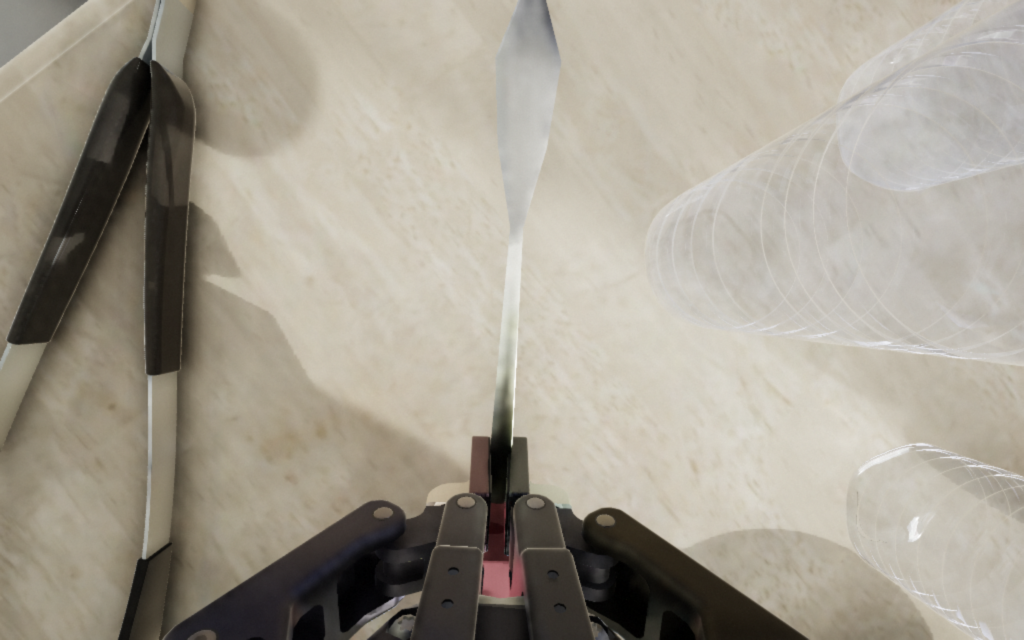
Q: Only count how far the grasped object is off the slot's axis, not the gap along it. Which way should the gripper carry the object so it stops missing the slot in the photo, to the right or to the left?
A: It should carry it to the left.
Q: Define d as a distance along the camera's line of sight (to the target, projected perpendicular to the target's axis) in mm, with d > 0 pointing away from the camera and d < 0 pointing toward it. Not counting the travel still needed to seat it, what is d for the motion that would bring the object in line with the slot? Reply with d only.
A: -2
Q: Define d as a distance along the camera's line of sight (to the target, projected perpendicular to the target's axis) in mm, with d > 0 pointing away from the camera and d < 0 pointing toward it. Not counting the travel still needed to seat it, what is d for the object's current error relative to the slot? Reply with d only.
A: 2
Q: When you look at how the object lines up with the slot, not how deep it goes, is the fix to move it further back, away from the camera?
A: No
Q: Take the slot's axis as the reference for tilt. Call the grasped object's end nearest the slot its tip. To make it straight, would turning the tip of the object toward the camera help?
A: No
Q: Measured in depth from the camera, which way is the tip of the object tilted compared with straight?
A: Toward the camera
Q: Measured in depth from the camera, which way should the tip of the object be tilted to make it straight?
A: Away from the camera
